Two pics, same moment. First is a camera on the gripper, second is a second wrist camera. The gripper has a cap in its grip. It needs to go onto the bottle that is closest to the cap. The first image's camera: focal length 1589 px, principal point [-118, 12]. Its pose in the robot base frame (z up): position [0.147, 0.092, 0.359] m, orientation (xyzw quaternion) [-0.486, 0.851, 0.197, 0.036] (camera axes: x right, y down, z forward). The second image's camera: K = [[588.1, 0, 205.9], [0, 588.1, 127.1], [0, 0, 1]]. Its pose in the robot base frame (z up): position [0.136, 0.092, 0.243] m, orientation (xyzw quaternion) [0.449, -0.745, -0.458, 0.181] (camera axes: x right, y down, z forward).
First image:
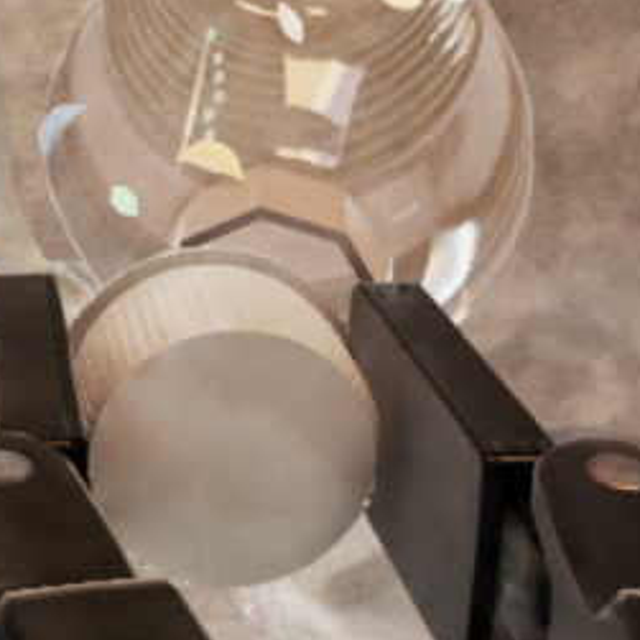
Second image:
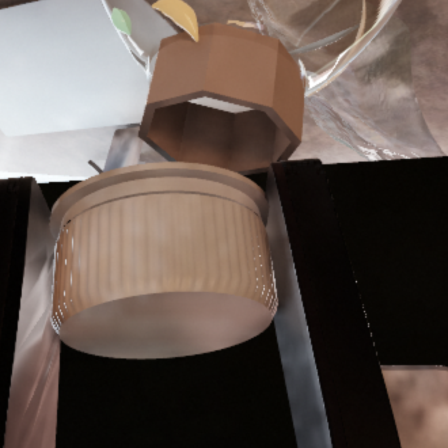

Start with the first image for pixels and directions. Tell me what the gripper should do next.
Tilt the cap's back end 13 degrees left and 5 degrees away from the camera, pivoting on its leading end. Shift the cap 6.1 mm right and 2.9 mm toward the camera. Then guide it straight on.

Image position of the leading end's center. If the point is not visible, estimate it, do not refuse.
[203, 383]

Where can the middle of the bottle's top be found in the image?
[270, 310]

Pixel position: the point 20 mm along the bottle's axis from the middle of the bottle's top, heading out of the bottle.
[265, 407]

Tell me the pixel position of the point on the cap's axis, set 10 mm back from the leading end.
[221, 432]

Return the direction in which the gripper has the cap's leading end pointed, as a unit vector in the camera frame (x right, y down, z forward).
[0.02, -0.24, 0.97]

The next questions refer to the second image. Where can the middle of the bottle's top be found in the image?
[217, 139]

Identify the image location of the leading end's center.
[161, 218]

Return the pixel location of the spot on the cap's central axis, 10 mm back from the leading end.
[165, 286]

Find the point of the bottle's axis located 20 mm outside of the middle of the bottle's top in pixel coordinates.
[196, 270]

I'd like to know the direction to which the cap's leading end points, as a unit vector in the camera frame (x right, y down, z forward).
[-0.09, -0.81, 0.58]

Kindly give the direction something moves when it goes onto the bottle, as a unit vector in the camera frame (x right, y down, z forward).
[0.14, -0.85, 0.52]

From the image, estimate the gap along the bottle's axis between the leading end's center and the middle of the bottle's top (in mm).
12.4

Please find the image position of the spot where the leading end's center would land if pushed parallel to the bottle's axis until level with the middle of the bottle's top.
[176, 143]

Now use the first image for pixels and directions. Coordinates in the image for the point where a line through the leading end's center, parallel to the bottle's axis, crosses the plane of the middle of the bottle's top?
[211, 325]
